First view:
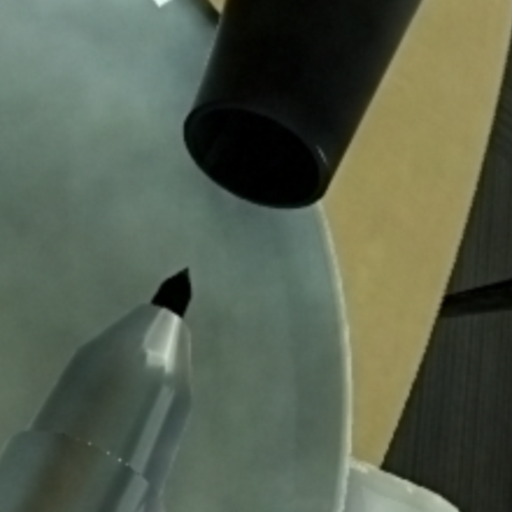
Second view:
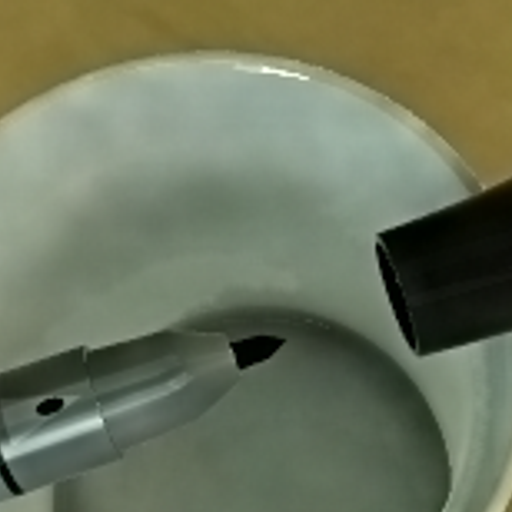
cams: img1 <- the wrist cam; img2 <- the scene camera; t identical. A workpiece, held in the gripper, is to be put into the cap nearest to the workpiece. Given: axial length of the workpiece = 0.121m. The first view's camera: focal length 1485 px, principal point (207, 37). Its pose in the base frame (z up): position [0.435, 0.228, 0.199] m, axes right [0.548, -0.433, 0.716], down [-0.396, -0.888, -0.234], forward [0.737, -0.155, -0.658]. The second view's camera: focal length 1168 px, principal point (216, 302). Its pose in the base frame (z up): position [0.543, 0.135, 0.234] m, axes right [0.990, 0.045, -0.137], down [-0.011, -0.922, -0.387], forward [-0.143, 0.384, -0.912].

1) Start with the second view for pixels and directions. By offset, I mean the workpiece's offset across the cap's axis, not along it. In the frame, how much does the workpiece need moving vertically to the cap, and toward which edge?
0.9 mm, toward the top edge
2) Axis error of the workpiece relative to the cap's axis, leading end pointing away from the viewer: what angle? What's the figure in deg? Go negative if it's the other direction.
1
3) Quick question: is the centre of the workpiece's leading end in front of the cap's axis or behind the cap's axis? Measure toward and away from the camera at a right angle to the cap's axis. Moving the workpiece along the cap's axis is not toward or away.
Behind
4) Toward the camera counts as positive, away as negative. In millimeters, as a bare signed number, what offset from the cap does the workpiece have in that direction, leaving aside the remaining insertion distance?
-1.6
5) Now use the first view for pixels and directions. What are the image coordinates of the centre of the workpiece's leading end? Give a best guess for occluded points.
(188, 266)
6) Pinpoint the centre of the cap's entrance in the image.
(255, 156)
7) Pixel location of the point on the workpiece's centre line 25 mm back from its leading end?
(79, 491)
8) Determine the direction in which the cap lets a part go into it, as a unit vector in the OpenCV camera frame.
[0.39, -0.66, 0.64]
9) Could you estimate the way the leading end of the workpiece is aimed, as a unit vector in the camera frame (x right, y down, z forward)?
[0.37, -0.67, 0.64]
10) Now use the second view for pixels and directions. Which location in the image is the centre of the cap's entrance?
(396, 296)
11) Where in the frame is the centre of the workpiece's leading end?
(287, 338)
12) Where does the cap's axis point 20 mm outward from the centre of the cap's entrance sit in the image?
(240, 346)
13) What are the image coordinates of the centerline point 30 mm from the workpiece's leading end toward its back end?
(58, 417)
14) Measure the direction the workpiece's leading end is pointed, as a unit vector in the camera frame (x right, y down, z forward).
[0.95, -0.32, 0.00]
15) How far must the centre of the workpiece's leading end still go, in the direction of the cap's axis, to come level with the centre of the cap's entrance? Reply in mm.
14.2 mm
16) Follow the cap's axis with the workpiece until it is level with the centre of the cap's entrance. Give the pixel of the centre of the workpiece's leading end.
(397, 303)
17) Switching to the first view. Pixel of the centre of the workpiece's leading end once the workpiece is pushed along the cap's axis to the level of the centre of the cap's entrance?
(243, 161)
